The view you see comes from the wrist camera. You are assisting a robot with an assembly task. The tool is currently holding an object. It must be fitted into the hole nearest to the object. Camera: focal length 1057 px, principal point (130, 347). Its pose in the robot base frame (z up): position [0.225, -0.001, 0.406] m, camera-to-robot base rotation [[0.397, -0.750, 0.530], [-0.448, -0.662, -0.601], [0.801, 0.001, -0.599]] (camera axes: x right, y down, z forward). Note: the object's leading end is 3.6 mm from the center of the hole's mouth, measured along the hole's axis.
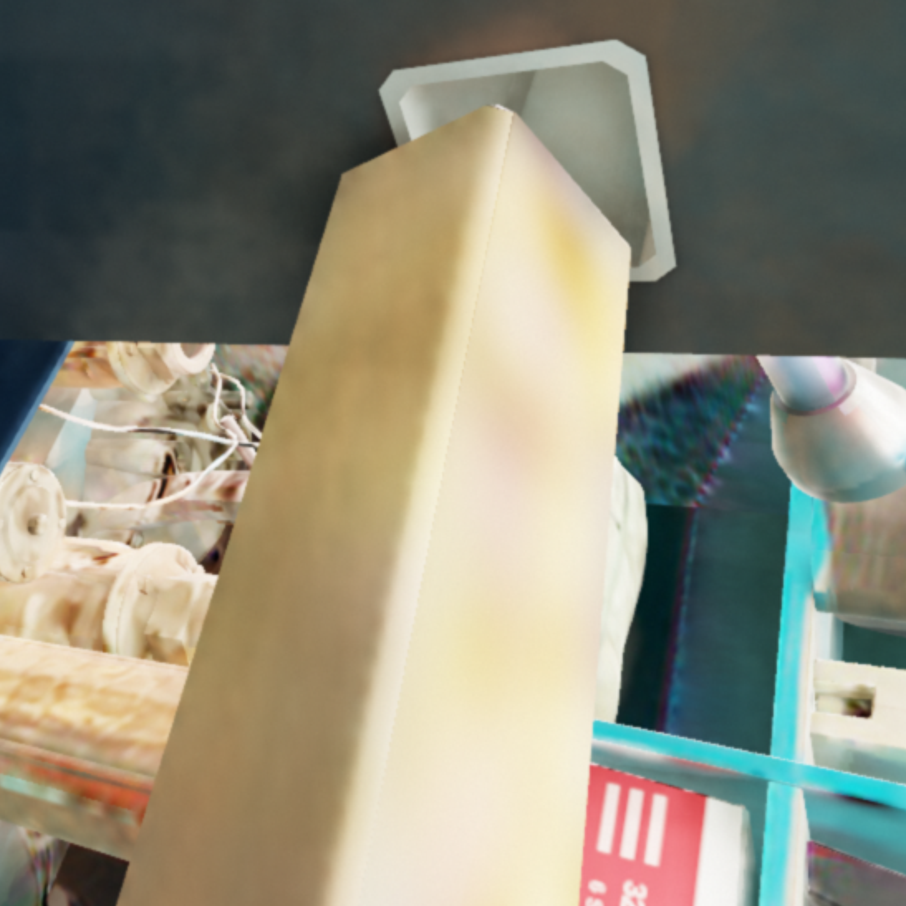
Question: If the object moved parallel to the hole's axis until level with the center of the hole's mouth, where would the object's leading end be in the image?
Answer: (495, 169)
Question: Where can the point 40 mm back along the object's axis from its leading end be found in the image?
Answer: (359, 823)
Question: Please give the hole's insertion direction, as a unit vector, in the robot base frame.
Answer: [1.00, -0.01, 0.00]
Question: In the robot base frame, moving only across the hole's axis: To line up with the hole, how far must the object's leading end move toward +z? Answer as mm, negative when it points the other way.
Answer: 2
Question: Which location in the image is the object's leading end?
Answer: (483, 205)
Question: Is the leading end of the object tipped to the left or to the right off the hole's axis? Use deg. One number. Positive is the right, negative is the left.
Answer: -5
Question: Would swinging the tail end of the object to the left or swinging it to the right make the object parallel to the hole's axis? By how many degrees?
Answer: Left, 5 deg
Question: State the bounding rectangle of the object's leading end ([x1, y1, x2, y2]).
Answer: [332, 84, 641, 301]
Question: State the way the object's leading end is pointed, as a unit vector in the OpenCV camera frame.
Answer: [0.32, -0.79, 0.53]
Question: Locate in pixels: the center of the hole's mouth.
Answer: (528, 178)
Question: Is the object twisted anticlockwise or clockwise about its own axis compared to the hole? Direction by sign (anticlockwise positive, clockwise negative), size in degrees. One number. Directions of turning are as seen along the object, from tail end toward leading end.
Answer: 21
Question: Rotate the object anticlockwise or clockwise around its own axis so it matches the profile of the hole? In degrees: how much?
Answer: Clockwise, 21 deg
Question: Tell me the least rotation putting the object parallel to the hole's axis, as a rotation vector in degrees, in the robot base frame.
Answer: [0, -3, -4]
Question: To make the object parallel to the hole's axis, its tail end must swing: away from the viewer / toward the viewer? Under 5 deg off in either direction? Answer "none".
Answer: none
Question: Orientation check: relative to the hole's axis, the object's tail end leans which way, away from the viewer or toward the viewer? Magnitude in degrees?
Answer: Away, 2 deg
